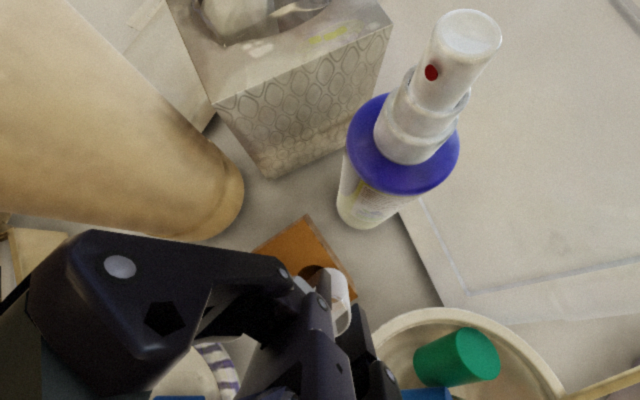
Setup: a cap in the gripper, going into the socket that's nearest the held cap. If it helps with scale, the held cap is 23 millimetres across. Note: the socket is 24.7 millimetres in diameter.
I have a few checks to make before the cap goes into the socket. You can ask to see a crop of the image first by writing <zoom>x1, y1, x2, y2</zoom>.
<zoom>270, 230, 390, 350</zoom>
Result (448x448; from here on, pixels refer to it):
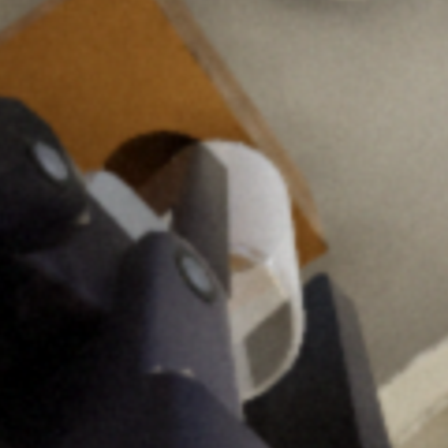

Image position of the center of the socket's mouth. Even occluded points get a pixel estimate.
[164, 202]

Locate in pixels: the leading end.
[220, 208]

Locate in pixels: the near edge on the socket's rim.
[164, 130]

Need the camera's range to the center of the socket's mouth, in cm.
16.1 cm

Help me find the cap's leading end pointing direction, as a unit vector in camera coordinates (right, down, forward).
[0.04, -0.05, 1.00]

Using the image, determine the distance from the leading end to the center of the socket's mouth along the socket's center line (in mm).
2.2 mm

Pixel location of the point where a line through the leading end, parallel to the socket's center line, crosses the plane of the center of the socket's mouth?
[219, 202]

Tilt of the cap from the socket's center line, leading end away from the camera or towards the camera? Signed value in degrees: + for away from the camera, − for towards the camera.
1

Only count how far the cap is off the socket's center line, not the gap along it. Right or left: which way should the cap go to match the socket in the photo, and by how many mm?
Left, 9.4 mm
